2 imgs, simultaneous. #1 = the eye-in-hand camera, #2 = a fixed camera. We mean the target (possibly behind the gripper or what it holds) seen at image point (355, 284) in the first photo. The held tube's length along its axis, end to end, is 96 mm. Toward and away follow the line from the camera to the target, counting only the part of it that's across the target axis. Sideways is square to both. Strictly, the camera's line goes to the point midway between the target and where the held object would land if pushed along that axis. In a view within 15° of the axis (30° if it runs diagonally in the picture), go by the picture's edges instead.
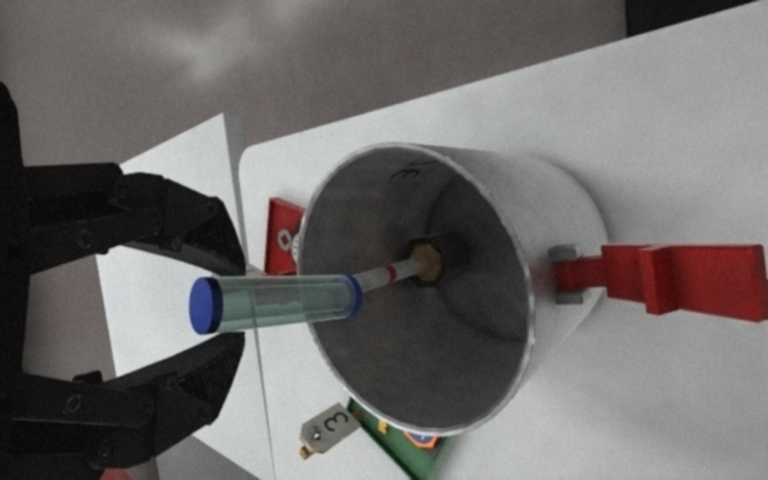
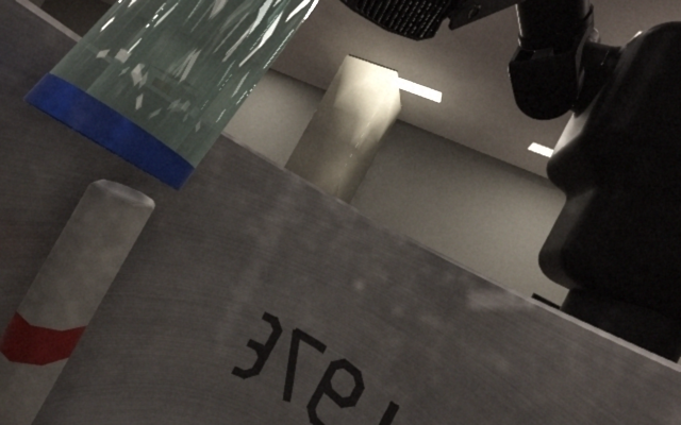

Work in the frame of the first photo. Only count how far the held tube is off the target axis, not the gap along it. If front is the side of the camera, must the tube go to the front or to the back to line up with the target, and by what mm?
To the front, 3 mm.
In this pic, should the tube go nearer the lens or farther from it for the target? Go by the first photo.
Nearer
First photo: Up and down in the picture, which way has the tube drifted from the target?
Down
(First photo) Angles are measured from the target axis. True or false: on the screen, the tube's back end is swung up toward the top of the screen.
True
